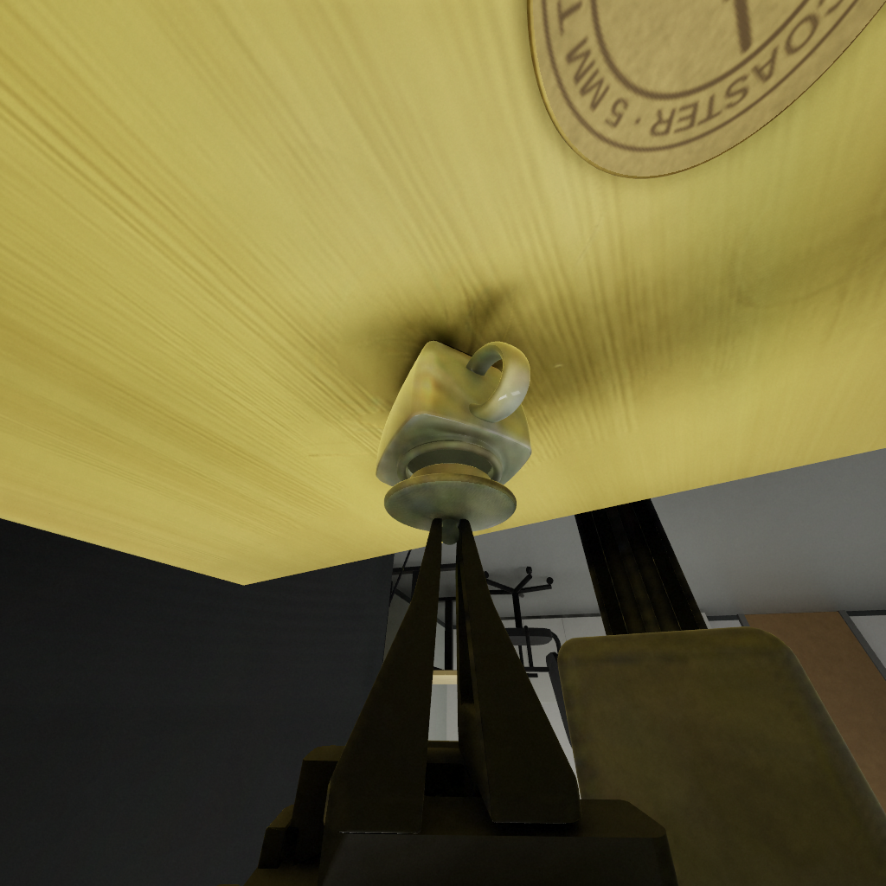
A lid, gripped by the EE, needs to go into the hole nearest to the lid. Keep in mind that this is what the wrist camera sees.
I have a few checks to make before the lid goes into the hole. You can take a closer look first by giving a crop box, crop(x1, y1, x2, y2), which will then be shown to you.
crop(350, 410, 530, 590)
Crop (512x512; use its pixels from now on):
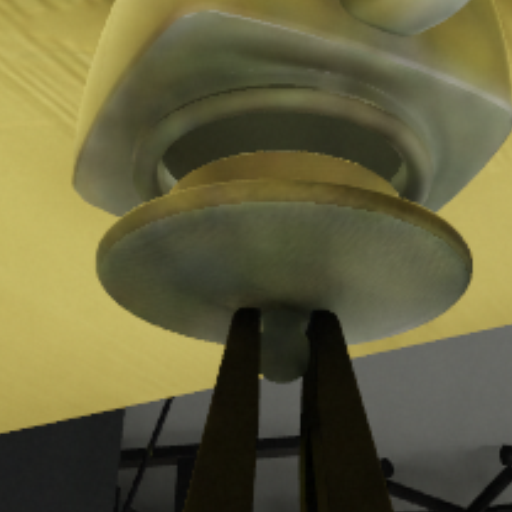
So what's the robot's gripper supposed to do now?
Swing the lid's rear end 4 degrees toward the camera, pivoting on its leading end. Move the lid 1.7 mm away from the camera. Then slide it straight in.
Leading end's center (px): x=283, y=209
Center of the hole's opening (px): x=281, y=191
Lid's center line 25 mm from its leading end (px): x=281, y=368
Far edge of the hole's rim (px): x=281, y=254
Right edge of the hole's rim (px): x=409, y=191
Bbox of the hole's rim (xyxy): [153, 113, 408, 253]
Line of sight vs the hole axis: 57 degrees
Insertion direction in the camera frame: [0.01, -0.78, 0.63]
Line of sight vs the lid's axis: 63 degrees
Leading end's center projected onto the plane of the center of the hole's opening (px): x=283, y=185
